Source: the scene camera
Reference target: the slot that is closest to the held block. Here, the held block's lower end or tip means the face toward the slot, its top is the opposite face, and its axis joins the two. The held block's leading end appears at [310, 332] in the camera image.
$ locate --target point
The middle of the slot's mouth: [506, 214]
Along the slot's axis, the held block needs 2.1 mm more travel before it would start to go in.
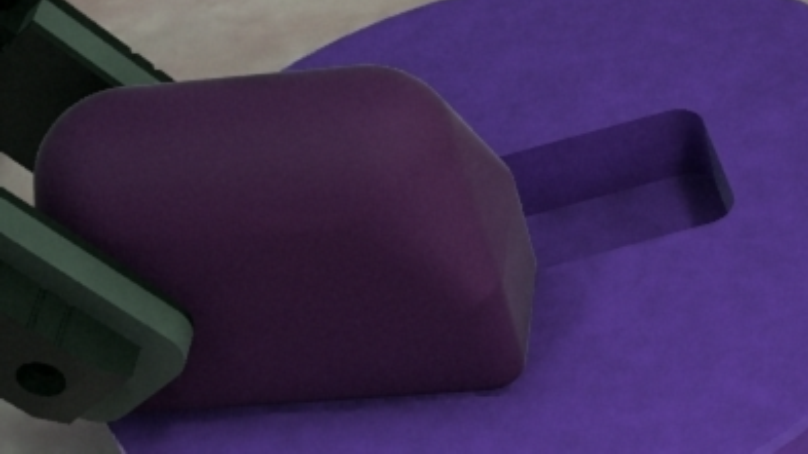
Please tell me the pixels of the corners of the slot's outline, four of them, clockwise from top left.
[289, 214], [696, 102], [741, 214], [299, 335]

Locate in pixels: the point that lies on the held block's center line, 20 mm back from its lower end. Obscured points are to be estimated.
[270, 229]

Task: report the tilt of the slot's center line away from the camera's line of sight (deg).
52

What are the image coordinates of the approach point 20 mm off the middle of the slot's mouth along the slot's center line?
[474, 108]

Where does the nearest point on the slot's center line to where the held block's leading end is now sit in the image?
[502, 203]

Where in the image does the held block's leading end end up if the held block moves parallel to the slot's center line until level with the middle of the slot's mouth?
[314, 343]

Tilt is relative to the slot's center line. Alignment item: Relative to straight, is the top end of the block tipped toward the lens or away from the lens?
The top end is tipped 3° toward the lens.

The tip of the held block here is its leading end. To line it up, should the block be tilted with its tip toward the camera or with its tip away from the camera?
Tilt it 3° with its tip toward the camera.

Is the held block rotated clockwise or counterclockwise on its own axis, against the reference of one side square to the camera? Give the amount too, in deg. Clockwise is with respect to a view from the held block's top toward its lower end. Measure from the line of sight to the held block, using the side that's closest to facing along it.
25° clockwise

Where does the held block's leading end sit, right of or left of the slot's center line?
left

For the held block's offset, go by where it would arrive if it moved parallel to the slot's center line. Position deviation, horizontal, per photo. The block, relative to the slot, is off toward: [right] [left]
Left

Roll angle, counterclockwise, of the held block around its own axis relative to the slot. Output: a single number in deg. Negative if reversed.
-14

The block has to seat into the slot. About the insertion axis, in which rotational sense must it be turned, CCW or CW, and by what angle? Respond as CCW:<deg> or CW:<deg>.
CCW:14

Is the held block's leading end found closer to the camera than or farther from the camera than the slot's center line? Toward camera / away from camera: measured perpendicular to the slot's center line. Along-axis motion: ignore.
closer

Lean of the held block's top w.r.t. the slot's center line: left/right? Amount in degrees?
1° right
